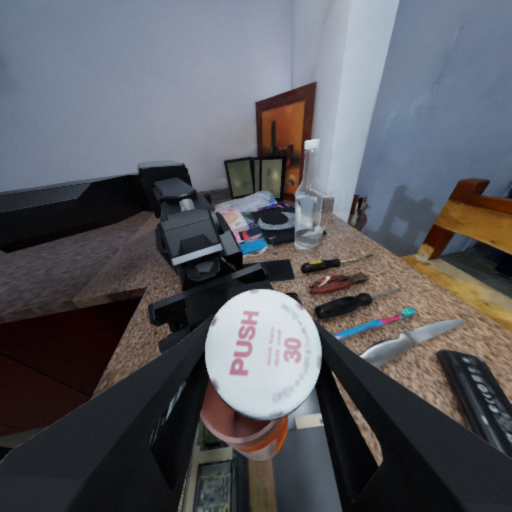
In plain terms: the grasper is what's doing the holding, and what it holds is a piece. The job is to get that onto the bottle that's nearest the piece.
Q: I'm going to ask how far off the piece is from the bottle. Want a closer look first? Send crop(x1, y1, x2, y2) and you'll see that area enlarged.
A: crop(150, 250, 410, 510)
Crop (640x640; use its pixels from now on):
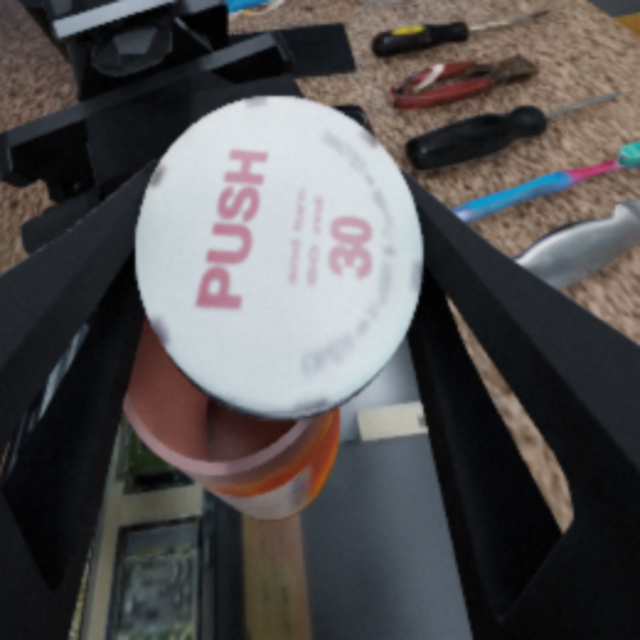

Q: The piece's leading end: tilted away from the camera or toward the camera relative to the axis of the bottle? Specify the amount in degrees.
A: Away, 13.4°

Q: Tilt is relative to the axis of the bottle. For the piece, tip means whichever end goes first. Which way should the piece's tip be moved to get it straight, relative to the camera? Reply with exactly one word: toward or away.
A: toward

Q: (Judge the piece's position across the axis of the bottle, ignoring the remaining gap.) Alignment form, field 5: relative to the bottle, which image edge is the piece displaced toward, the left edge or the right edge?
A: Right edge

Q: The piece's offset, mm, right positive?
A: 14.5 mm

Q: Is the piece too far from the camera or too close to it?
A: Too far from the camera, by 5.9 mm.

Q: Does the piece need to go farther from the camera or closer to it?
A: Closer to the camera, by 5.9 mm.

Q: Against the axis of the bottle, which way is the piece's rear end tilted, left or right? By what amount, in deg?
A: Right, 1.1°

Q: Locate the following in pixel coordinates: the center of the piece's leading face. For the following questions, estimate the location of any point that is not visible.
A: [276, 237]

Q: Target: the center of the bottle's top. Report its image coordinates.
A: [226, 306]

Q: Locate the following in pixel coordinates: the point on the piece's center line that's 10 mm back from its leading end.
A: [277, 224]

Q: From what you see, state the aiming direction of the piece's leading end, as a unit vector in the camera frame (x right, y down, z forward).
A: [0.02, 0.67, 0.74]

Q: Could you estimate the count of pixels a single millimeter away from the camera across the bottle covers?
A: 5.1

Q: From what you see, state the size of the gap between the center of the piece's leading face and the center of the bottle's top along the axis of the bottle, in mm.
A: 8.6 mm

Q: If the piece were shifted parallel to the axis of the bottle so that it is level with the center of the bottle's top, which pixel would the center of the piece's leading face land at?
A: [280, 255]
